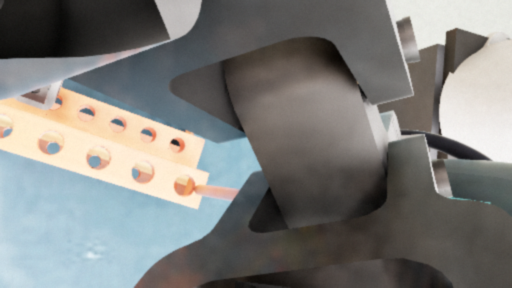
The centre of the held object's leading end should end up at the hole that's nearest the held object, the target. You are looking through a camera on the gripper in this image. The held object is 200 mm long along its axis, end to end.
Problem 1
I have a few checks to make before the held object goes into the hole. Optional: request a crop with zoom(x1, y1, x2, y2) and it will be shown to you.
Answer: zoom(130, 140, 230, 240)
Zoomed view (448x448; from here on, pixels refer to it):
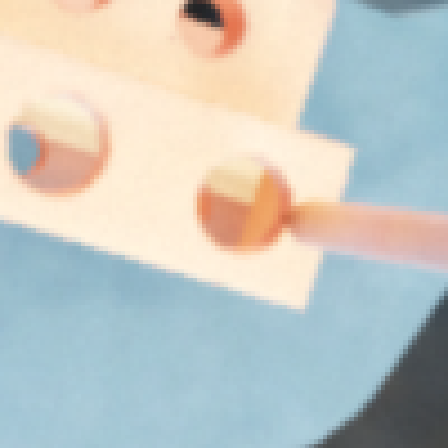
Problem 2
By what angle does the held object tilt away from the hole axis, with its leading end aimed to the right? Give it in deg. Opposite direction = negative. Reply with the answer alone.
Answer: -4
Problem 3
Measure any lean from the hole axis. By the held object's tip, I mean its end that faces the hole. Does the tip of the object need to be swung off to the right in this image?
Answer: Yes.
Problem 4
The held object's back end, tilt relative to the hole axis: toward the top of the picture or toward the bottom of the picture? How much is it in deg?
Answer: 0 degrees
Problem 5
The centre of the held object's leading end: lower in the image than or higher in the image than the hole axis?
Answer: Lower
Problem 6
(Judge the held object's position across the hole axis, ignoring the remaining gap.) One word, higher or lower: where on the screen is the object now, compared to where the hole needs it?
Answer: lower
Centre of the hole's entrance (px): [245, 204]
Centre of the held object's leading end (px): [289, 219]
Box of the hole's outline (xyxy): [197, 157, 292, 252]
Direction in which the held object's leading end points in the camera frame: [-0.43, 0.04, 0.90]
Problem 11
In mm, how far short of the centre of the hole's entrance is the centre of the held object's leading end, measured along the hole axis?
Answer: Can't tell exactly from nearly end-on: about 0 to 26 mm. A look from the side would settle it.
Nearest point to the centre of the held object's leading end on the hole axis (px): [275, 209]
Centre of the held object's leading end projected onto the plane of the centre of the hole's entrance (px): [258, 214]
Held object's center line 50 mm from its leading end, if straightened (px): [413, 242]
